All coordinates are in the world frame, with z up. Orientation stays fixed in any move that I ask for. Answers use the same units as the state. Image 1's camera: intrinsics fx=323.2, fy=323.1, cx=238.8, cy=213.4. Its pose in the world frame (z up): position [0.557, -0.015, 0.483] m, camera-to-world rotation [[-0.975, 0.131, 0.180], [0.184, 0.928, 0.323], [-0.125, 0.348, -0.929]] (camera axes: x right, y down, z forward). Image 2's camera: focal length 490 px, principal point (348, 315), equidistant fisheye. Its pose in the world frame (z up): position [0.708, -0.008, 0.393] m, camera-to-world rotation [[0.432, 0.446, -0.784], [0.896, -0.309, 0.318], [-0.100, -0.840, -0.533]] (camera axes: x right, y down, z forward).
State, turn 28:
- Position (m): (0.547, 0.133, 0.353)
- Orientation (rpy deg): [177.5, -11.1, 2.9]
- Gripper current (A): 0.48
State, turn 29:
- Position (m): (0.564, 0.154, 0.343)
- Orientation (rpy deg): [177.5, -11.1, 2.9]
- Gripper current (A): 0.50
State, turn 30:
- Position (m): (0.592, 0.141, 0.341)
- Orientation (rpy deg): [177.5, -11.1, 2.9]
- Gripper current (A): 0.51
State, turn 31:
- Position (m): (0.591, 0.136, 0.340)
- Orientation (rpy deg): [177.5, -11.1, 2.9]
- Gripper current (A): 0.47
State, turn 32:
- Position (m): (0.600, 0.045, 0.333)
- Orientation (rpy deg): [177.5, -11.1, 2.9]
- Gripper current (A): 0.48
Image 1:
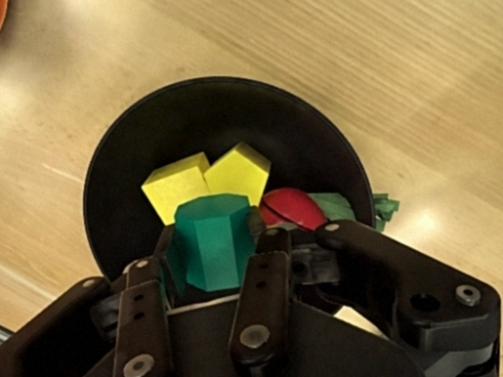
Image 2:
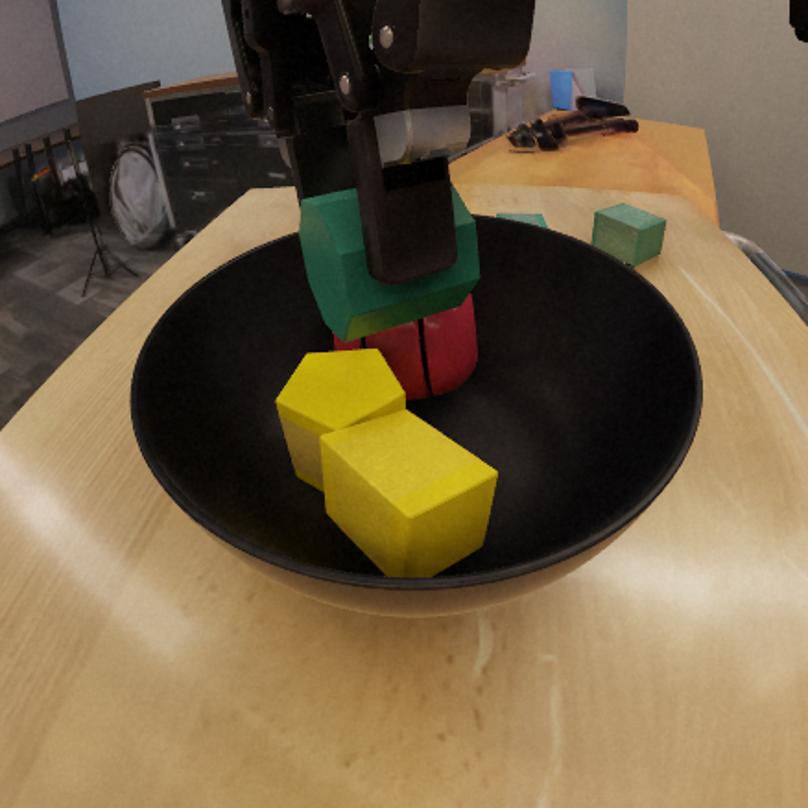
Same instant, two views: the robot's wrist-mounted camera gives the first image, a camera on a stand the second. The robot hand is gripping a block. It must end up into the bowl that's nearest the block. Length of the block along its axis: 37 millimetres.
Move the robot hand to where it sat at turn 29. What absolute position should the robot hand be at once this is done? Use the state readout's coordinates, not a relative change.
(0.564, 0.154, 0.343)
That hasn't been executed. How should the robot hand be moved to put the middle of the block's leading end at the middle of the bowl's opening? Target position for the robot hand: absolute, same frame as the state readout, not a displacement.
(0.600, 0.052, 0.329)
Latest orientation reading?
[177.5, -11.1, 2.9]
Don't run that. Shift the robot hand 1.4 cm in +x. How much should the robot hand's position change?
(0.014, 0.000, 0.000)
